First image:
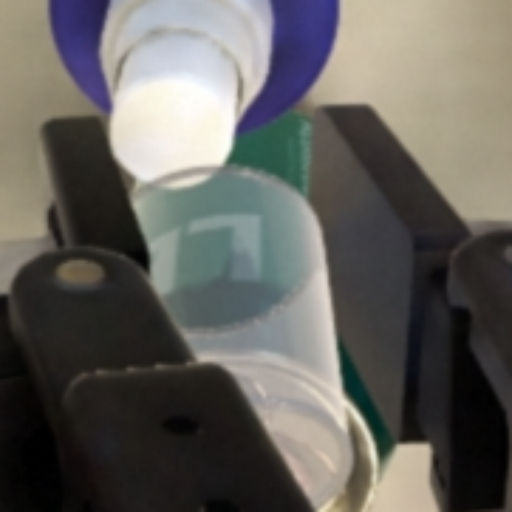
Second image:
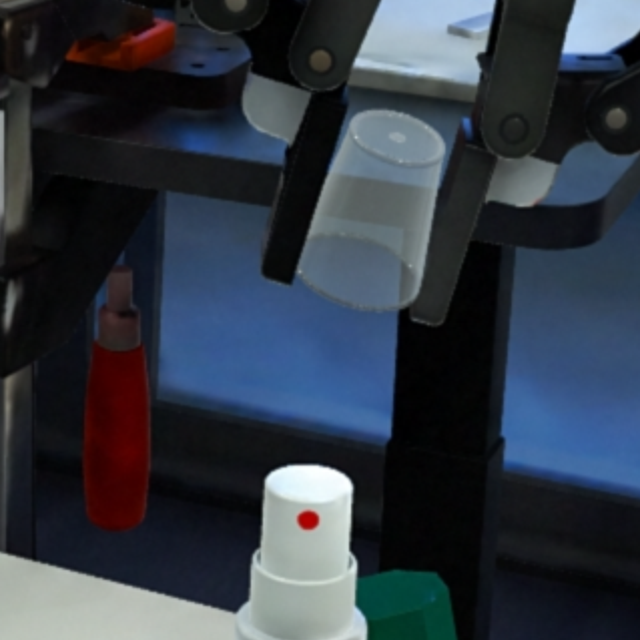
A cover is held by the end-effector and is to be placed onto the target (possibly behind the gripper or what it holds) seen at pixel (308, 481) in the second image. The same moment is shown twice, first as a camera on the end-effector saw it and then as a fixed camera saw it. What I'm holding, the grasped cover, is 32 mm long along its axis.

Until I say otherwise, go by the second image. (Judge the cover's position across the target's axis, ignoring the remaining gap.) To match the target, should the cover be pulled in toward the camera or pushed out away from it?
Pulled in

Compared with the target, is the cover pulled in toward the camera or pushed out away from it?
Pushed out

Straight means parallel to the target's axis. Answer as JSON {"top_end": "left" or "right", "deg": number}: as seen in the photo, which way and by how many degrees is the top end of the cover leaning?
{"top_end": "right", "deg": 11}

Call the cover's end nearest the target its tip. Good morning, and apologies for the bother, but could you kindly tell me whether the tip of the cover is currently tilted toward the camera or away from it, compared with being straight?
Away

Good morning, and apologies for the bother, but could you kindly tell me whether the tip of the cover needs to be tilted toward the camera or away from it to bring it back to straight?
Toward

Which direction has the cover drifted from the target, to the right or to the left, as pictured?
It has drifted to the right.
